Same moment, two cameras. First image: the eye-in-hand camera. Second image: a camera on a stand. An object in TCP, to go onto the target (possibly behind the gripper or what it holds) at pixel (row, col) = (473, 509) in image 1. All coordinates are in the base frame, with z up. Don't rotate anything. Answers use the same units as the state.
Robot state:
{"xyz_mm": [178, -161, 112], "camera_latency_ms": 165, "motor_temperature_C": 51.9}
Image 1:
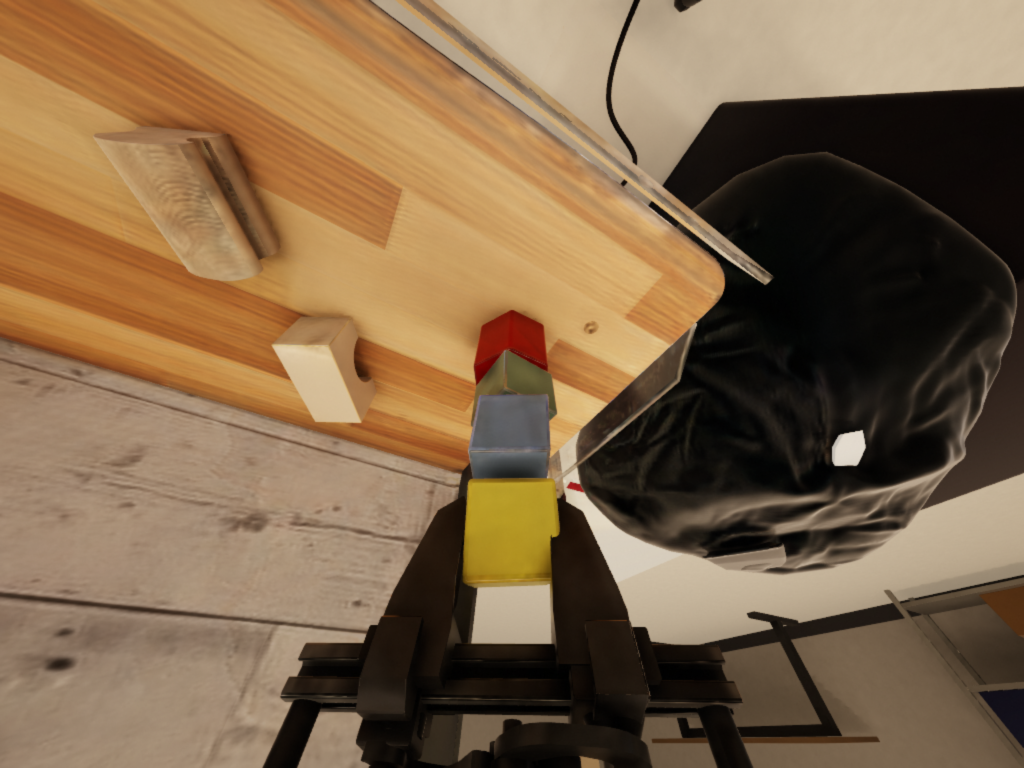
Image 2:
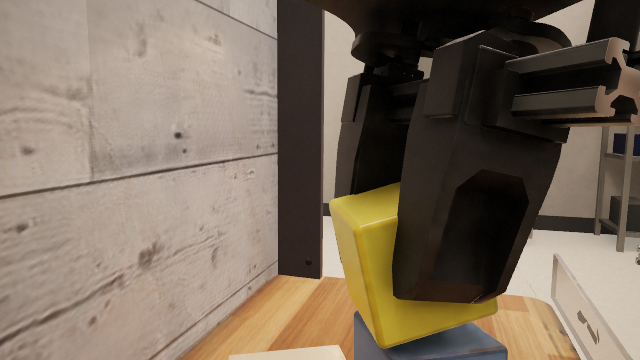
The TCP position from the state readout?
[178, -161, 112]
